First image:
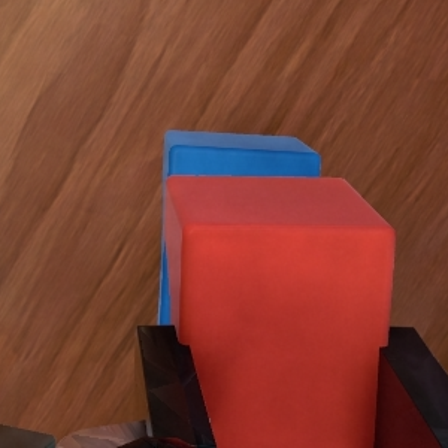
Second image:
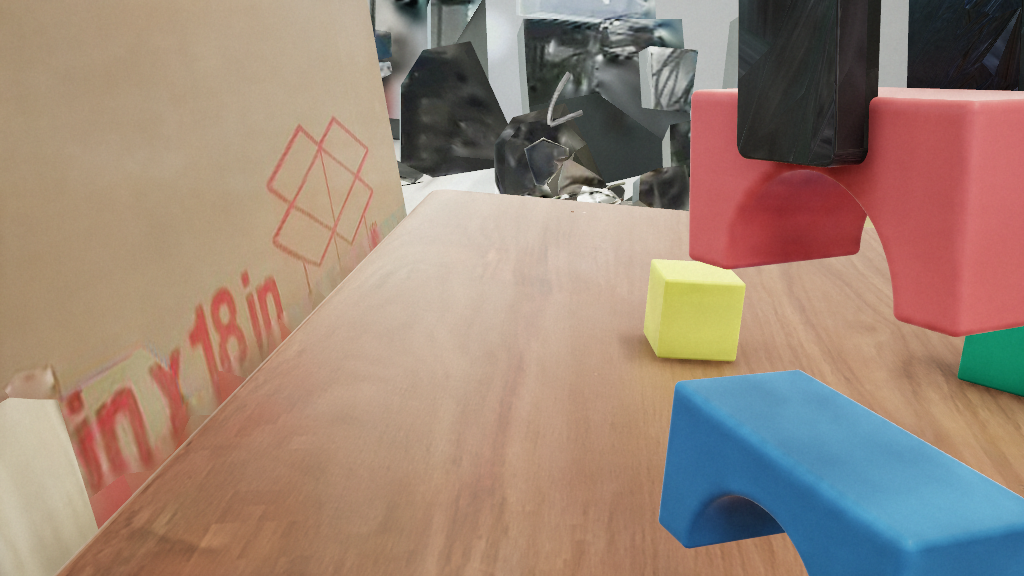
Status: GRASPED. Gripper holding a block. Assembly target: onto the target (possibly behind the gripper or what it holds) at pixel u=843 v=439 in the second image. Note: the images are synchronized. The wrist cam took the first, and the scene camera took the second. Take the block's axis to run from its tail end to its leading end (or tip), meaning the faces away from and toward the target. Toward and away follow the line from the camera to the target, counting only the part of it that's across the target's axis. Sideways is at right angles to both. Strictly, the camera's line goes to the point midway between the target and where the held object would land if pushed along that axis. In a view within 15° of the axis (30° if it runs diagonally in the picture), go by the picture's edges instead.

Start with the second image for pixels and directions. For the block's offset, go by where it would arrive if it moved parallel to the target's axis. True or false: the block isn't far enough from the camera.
False
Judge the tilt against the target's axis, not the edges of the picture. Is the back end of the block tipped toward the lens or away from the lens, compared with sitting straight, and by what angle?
Away from the lens, 2°
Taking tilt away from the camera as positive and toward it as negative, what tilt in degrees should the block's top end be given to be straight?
-2°
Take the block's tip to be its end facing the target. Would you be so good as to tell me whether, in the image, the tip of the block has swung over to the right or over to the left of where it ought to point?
It has swung 6° over to the right.
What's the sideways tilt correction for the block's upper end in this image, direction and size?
Right, 6°
